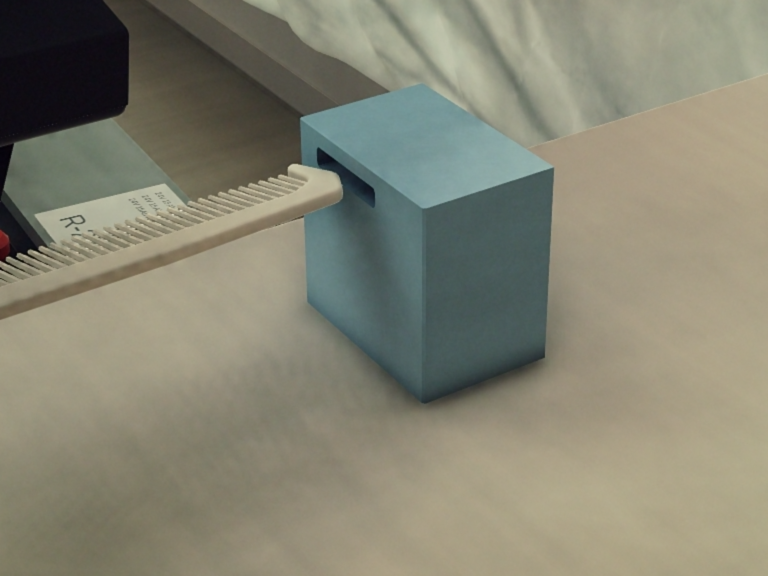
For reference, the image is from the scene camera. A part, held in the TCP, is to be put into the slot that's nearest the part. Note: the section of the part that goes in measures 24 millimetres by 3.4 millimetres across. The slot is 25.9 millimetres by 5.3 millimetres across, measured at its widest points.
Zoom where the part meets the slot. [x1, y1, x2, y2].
[0, 0, 450, 450]
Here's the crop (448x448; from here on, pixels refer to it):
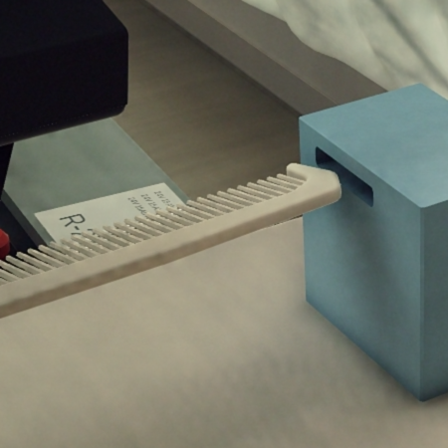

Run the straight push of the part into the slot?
Not yet. Twist the part 8° clockwise, as seen from its tail end. Then slide it straight in.

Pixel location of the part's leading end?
(335, 177)

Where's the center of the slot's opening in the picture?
(343, 176)

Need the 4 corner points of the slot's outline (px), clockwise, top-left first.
(315, 145), (373, 188), (373, 208), (315, 164)

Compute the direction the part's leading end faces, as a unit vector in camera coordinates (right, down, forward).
[0.84, -0.29, 0.45]

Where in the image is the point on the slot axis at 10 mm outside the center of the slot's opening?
(306, 187)

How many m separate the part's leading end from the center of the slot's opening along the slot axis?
0.002 m

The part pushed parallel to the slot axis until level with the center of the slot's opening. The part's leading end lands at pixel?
(343, 174)

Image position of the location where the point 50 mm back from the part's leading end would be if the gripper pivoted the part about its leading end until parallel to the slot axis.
(139, 236)
